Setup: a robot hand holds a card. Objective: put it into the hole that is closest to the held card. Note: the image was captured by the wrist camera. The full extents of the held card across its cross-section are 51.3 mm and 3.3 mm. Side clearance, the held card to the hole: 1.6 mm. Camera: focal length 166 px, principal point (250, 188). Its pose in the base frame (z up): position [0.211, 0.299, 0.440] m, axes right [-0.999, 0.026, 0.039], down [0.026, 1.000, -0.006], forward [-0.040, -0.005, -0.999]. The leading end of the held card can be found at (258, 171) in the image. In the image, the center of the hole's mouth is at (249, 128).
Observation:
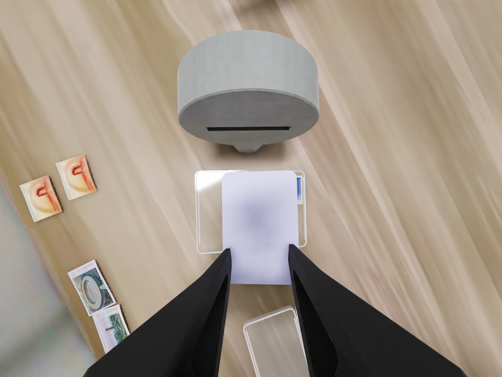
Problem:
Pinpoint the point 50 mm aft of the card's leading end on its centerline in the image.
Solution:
(260, 244)
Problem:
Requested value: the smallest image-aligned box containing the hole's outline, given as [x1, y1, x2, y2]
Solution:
[206, 126, 291, 130]
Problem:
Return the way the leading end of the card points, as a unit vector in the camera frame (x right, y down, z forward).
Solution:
[-0.02, -1.00, 0.04]
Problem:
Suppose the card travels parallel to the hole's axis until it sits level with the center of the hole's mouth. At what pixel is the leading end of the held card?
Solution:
(257, 132)
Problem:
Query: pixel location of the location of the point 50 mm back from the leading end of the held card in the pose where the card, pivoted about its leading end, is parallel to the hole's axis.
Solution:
(260, 243)
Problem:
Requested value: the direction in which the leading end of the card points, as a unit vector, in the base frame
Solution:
[-0.01, -1.00, -0.03]
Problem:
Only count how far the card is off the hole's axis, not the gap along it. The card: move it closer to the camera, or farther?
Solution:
Closer
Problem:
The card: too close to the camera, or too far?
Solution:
Too far
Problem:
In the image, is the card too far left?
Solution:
No
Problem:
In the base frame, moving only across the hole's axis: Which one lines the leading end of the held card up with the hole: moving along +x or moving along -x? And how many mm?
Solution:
+x, 6.1 mm
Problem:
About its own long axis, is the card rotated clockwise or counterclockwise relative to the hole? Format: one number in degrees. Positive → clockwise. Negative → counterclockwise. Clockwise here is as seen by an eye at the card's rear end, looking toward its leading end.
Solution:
-6
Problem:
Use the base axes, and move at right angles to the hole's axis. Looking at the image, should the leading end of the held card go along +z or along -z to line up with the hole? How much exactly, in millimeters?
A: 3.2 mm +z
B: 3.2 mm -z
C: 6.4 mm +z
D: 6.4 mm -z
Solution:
C
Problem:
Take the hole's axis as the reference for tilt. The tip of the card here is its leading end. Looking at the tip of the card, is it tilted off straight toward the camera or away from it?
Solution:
Away
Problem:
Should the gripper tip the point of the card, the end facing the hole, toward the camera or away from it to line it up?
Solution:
Toward the camera
